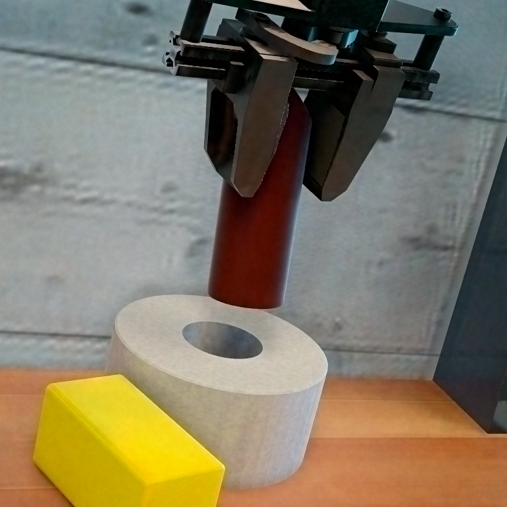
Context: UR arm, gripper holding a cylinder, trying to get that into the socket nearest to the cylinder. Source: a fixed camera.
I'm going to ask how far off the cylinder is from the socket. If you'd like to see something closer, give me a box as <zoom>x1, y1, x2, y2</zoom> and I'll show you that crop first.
<zoom>130, 140, 400, 410</zoom>
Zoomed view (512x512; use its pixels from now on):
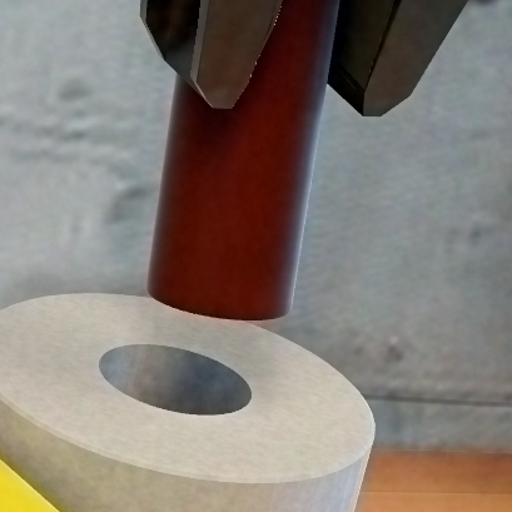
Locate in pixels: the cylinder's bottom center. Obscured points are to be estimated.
(218, 300)
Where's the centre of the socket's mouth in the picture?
(175, 378)
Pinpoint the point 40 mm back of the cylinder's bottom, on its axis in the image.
(250, 85)
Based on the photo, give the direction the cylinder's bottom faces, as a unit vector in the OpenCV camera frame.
[-0.14, 0.97, 0.21]
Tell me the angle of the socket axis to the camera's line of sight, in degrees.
66.4°
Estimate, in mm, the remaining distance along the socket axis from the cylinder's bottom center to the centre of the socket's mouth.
20 mm
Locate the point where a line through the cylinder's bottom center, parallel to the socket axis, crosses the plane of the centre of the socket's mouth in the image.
(195, 395)
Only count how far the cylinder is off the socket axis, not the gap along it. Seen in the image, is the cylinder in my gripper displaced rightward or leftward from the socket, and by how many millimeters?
Rightward, 4 mm
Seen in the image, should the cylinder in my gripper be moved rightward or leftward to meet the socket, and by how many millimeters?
Leftward, 4 mm
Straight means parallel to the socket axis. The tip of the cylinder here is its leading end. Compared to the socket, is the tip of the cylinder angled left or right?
Right.
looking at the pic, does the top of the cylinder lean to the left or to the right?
left
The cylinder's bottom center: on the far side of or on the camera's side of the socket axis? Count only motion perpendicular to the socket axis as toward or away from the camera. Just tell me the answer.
camera's side
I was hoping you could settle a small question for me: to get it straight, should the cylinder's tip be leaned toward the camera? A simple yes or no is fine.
No
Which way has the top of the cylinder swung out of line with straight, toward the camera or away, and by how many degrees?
Away from the camera, 6.7°
